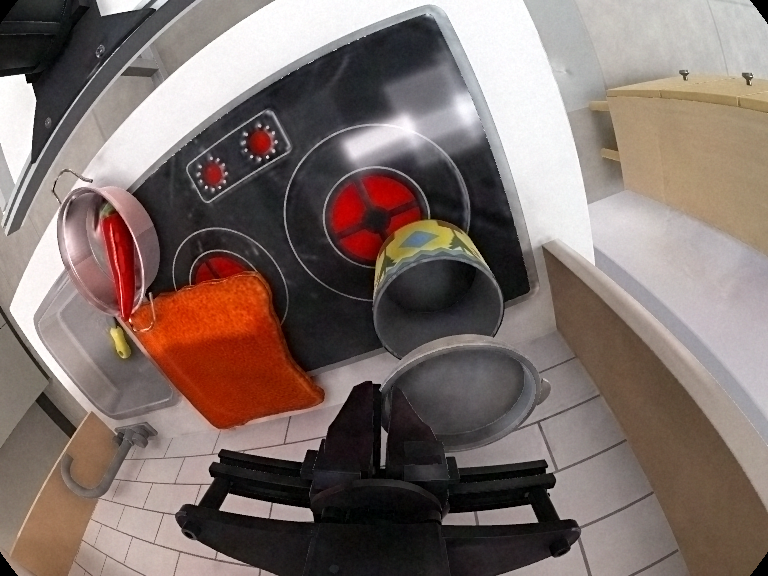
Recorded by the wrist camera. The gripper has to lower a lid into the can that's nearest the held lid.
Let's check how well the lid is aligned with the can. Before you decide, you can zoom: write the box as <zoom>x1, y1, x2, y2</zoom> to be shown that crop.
<zoom>250, 190, 540, 480</zoom>
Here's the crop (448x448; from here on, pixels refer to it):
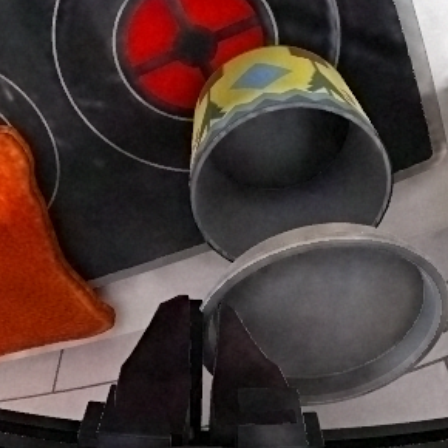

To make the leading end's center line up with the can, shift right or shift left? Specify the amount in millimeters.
left, 0.4 mm

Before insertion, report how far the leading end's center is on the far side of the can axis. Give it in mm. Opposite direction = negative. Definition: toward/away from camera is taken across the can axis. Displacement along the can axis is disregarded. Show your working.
Leading end at (320, 310), can at (293, 197)
Gap along the axis ≈ 35.1 mm
Pushed straight in, it lands at (301, 228)
Its miss has a component of 31.6 px away from the camera
Scale that way ≈ 2.57 px/mm
Offset = 31.6 / 2.57 = 12.3 mm
Final answer: 12.3

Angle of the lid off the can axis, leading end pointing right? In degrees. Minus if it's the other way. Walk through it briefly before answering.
Leading end at (320, 310)
10 mm back along its center line: (325, 339)
If it were straight, that would be at (326, 339)
The difference has a component of 1.0 px left
At about 4.06 px/mm, that's 1.0 / 4.06 = 0.2 mm
Its back end leans asin(0.2 / 10) = 1° that way, so its leading end points right
Final answer: 1

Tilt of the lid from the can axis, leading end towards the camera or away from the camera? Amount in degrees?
away, 1°

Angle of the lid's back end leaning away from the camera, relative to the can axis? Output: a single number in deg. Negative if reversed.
-1
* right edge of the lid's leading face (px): (427, 283)
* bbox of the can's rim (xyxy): [195, 108, 386, 269]
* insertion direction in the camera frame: [0.01, -0.49, 0.87]
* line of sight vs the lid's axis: 48°
